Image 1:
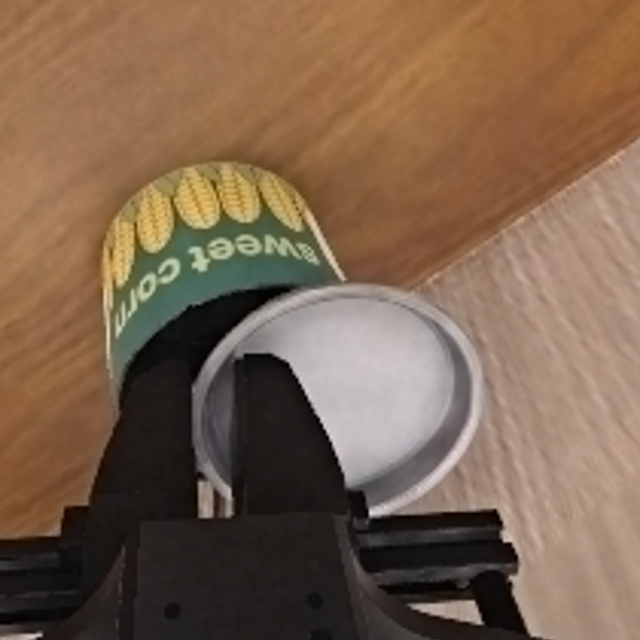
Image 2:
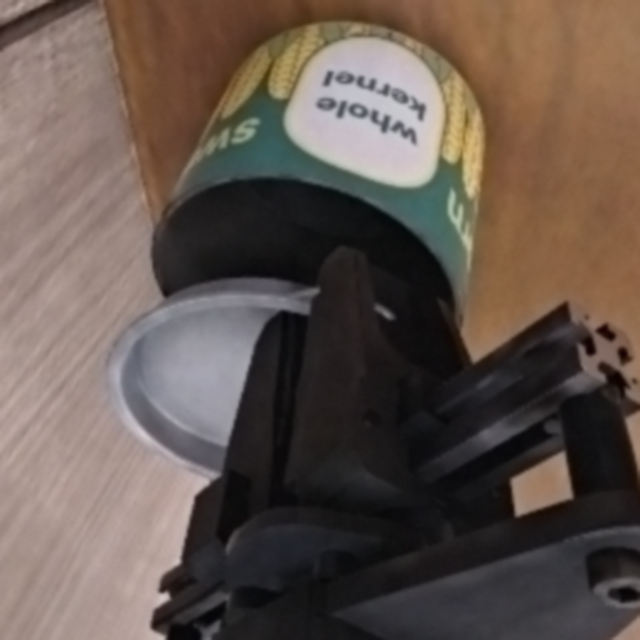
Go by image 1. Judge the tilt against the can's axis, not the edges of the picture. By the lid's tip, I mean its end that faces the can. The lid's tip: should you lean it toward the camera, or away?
toward

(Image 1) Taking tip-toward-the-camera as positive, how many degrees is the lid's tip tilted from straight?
-9 degrees

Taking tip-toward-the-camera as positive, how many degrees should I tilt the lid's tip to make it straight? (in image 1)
9 degrees

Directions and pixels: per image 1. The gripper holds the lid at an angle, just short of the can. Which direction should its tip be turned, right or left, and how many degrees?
Left, 5 degrees

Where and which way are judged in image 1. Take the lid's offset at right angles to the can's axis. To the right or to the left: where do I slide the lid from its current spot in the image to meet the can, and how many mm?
To the left, 18.2 mm

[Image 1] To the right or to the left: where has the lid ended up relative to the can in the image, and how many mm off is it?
To the right, 18.2 mm

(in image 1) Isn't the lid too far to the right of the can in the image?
Yes
